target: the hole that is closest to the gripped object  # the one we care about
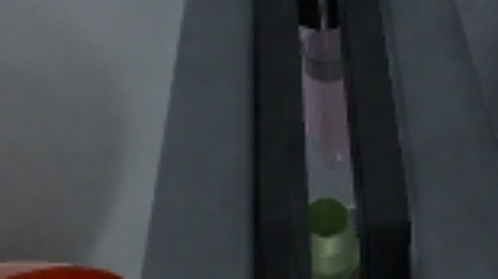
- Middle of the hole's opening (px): (325, 217)
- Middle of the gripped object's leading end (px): (335, 155)
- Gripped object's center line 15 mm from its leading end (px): (330, 87)
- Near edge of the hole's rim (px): (327, 236)
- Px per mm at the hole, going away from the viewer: 5.3
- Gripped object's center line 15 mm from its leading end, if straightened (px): (330, 87)
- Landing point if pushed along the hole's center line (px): (339, 212)
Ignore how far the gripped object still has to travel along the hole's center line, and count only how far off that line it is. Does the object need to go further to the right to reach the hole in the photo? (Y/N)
N
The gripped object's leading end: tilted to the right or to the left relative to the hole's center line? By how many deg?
0°
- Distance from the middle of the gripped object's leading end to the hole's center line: 2.3 mm
